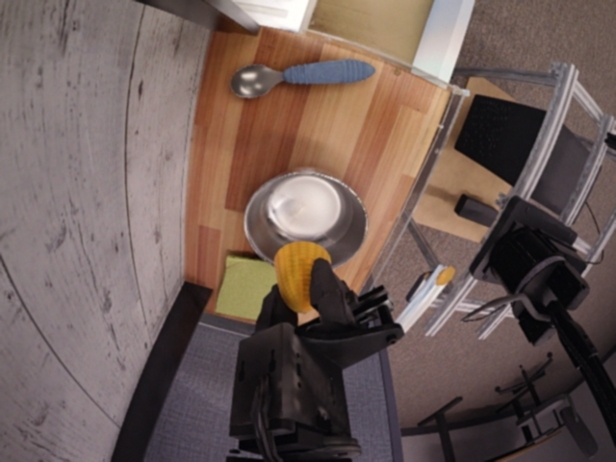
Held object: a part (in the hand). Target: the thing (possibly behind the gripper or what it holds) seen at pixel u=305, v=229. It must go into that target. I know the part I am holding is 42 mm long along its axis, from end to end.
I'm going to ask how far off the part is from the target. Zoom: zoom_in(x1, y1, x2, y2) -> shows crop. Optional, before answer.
zoom_in(220, 100, 460, 340)
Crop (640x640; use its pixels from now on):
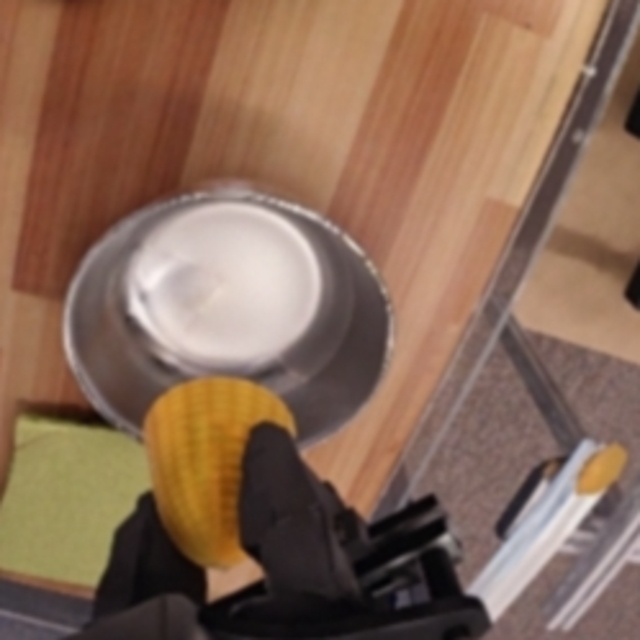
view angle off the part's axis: 41°
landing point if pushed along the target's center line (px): (223,313)
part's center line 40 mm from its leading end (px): (219,554)
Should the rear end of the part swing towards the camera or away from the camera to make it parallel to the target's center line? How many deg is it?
towards, 3°
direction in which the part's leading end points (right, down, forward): [-0.02, -0.57, 0.82]
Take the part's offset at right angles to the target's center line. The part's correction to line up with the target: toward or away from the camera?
Away
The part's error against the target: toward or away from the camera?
Toward
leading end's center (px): (219,438)
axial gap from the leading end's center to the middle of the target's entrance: 69 mm
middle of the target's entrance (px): (228,344)
